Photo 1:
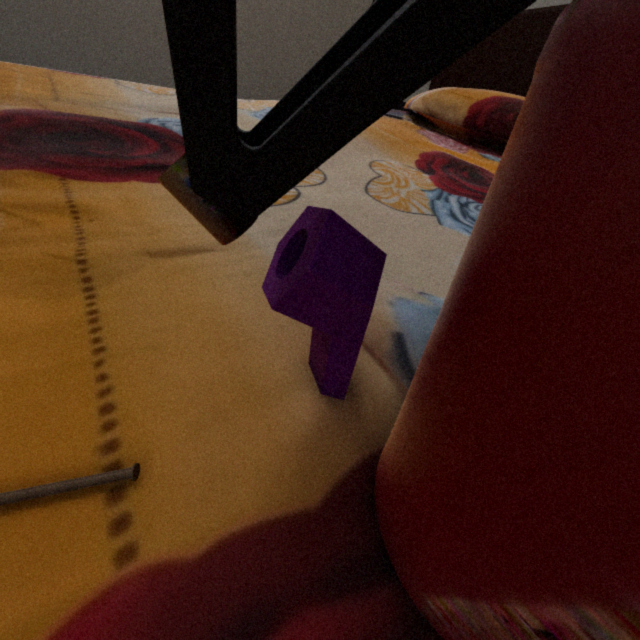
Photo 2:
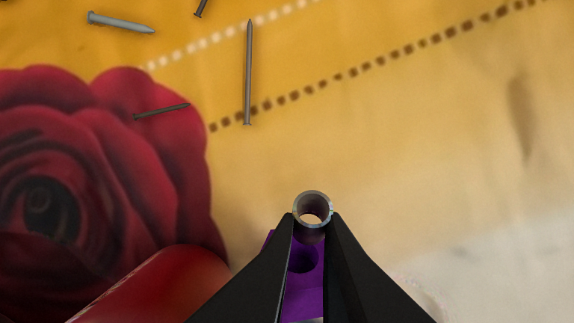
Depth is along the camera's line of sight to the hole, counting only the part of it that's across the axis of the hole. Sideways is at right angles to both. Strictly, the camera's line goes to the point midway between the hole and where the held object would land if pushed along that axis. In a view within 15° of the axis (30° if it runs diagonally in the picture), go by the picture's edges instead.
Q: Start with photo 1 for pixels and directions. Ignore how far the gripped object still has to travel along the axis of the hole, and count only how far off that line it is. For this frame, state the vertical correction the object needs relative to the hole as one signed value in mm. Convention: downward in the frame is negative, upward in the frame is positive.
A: +1.1 mm

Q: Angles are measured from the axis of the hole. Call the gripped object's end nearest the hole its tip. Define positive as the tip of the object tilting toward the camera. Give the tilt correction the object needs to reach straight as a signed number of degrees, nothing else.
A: 7

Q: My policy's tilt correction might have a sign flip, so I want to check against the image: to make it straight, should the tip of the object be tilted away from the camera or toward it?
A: The tip should be tilted toward the camera.

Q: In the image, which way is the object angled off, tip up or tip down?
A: Tip down

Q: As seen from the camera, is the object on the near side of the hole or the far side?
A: far

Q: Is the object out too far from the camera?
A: Yes
